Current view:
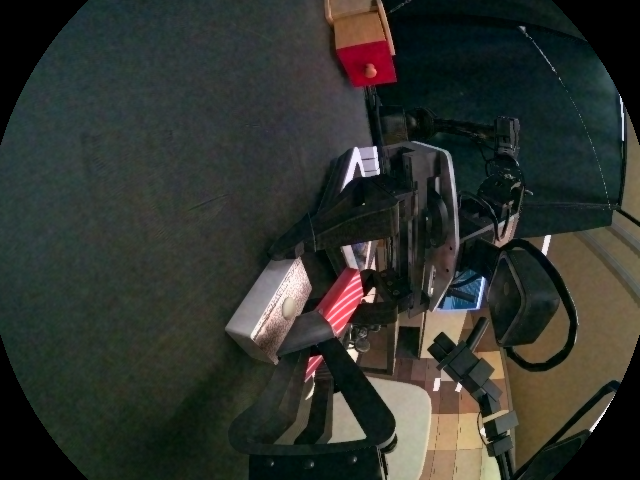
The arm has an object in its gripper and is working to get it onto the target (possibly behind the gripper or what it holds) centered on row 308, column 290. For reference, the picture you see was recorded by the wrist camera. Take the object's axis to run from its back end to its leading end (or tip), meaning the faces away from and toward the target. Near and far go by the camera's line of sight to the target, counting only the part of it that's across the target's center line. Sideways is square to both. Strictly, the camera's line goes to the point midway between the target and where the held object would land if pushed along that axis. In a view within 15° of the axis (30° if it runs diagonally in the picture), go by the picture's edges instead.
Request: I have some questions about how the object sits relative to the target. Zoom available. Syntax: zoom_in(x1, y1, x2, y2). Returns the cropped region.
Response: zoom_in(210, 250, 400, 440)
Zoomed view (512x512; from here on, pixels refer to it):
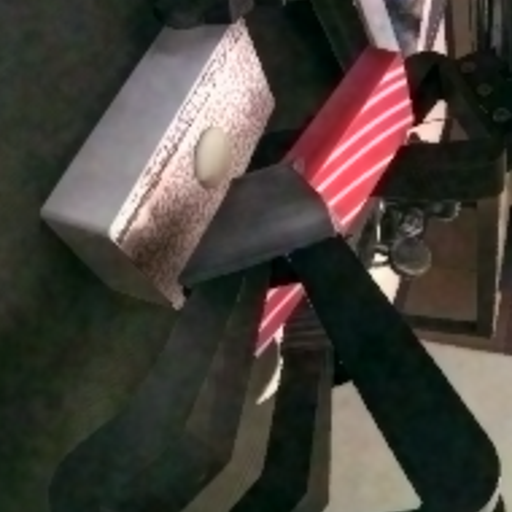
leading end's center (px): [300, 187]
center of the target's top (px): [217, 158]
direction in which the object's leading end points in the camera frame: [-0.81, -0.10, 0.58]
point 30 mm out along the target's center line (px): [334, 172]
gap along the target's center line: 22 mm
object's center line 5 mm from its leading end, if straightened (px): [321, 190]
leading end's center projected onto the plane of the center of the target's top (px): [217, 176]
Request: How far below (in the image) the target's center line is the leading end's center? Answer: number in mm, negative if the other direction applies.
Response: 4
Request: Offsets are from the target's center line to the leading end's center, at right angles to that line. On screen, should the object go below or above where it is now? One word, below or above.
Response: above
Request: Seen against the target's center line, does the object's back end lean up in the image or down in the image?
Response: down
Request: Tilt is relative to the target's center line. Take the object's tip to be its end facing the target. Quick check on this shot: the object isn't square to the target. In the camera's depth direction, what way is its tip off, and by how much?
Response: Away from the camera, 9°
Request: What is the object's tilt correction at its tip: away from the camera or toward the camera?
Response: The tip needs 9° toward the camera.
